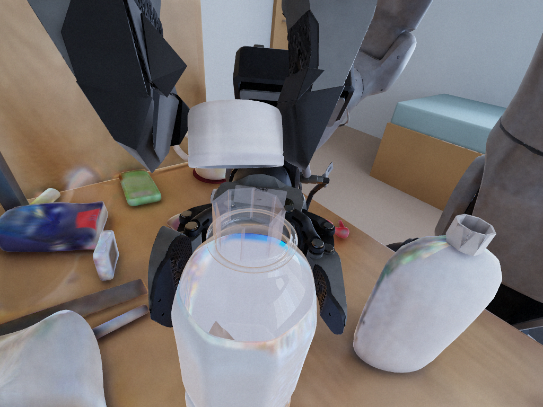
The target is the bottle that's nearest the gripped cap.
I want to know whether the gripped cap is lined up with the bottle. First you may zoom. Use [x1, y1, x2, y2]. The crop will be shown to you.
[140, 70, 330, 260]
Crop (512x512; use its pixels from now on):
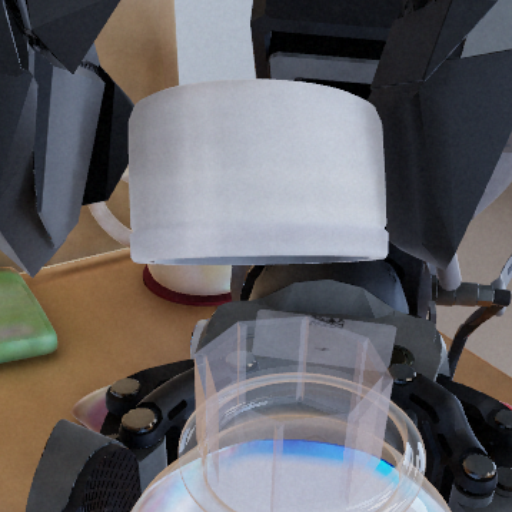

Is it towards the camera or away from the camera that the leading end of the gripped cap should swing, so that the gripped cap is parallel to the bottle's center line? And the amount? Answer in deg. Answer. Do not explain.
Away, 29.0°

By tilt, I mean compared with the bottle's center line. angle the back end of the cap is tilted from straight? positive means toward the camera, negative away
-29.0°

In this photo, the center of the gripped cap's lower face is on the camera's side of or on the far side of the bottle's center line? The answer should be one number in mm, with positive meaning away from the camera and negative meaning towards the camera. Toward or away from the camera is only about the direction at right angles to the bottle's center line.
5.1

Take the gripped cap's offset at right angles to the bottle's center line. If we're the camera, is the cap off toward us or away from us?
away from us

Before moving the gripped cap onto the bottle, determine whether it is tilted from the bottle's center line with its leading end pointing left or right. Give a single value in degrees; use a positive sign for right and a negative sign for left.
4.4

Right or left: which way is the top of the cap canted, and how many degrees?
Left, 4.4 degrees
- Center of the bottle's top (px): [293, 366]
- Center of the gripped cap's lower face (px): [262, 260]
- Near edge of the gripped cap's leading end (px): [252, 255]
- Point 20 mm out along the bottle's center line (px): [302, 214]
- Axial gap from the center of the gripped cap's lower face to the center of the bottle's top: 11.6 mm
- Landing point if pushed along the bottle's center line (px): [259, 342]
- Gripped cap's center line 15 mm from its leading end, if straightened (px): [266, 135]
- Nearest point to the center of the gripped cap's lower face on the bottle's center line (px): [298, 283]
